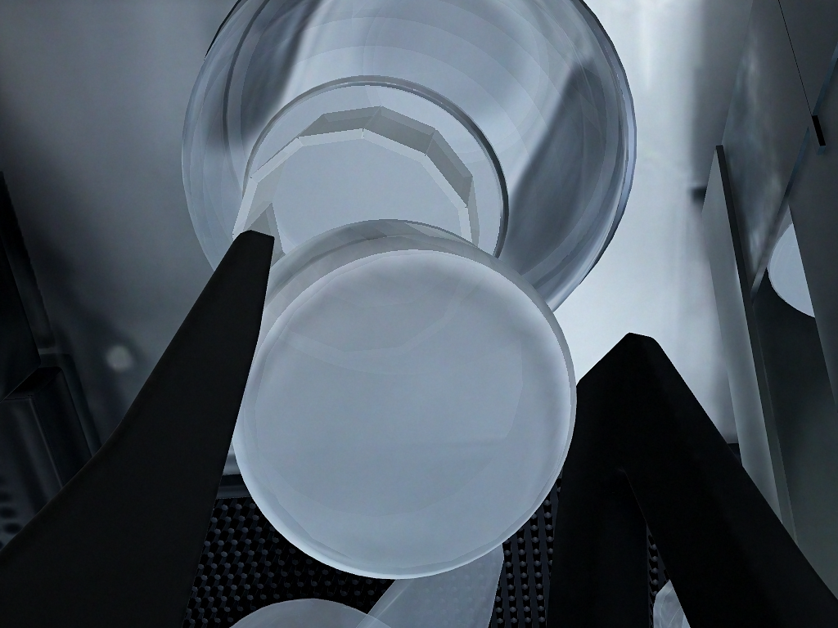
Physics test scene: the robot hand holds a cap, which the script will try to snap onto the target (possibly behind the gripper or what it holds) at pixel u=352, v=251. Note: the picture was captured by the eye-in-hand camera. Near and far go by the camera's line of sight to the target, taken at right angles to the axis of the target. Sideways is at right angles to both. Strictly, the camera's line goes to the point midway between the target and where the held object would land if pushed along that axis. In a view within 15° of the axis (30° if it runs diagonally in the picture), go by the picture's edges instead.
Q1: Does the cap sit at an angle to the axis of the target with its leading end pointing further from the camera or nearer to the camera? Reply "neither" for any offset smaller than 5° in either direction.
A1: further

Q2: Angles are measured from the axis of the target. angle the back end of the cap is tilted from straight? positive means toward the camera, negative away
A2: +22°

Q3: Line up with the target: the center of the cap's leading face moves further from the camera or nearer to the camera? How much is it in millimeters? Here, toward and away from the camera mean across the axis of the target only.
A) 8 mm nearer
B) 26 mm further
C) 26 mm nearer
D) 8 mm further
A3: A

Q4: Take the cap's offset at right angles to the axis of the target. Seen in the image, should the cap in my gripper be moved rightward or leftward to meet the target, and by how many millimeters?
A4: Leftward, 11 mm

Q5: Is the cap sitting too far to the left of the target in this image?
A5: No

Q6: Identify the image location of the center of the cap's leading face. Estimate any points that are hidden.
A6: [388, 378]

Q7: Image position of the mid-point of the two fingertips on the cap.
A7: [441, 315]

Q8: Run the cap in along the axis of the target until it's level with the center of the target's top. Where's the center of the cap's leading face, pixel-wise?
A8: [404, 321]

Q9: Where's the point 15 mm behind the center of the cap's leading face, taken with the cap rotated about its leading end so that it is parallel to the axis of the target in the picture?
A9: [370, 439]
